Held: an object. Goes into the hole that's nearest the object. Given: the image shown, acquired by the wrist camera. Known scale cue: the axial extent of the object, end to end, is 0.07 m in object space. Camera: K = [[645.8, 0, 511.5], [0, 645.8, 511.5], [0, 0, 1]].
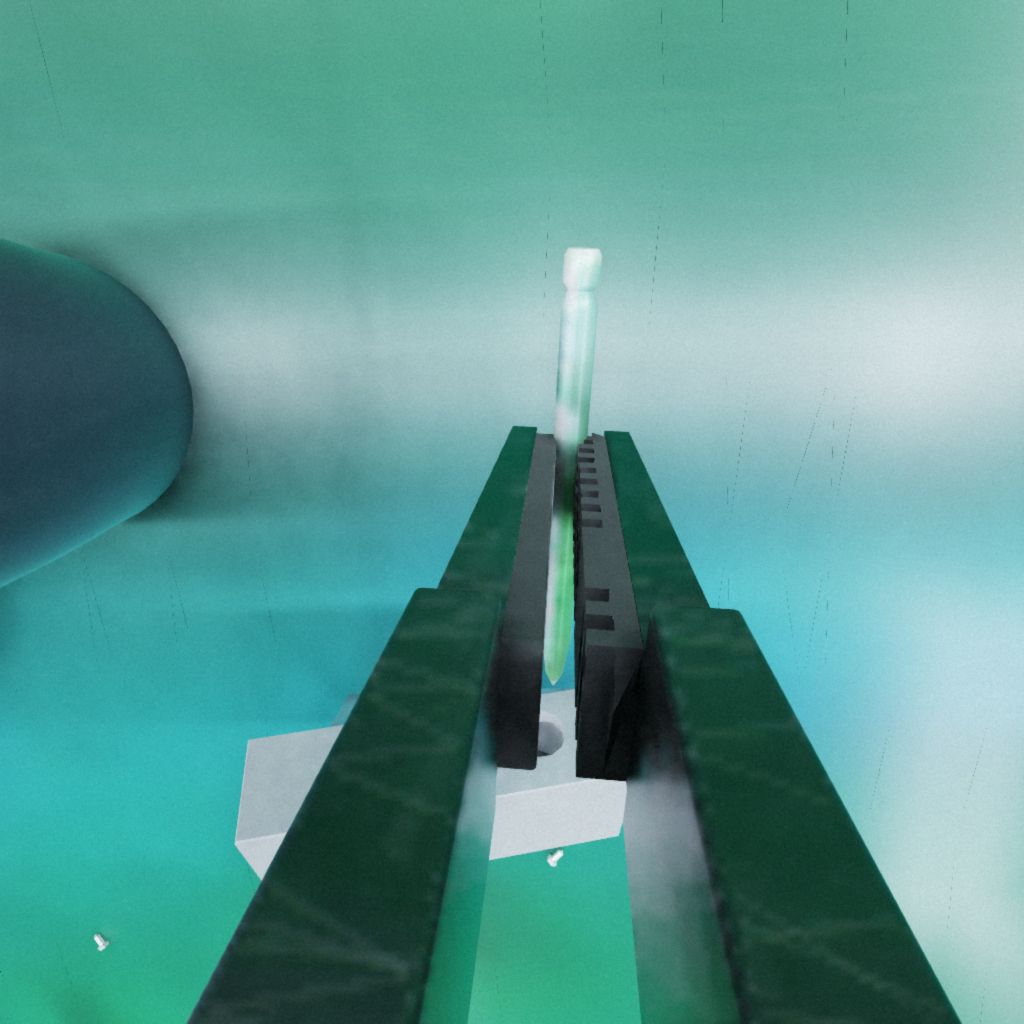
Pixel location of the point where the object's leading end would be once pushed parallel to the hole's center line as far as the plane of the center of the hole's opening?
[548, 734]
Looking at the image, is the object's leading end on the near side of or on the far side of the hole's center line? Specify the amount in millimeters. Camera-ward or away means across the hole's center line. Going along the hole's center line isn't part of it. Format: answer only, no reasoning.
0 mm
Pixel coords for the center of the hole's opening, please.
[540, 732]
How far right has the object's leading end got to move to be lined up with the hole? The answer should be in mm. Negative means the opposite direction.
-2
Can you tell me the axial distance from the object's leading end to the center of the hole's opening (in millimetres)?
17
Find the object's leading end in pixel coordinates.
[553, 686]
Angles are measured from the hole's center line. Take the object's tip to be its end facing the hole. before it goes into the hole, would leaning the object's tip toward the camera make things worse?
yes
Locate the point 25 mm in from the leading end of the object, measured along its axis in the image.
[561, 559]
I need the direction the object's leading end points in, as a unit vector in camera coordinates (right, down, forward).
[-0.03, 0.90, 0.43]
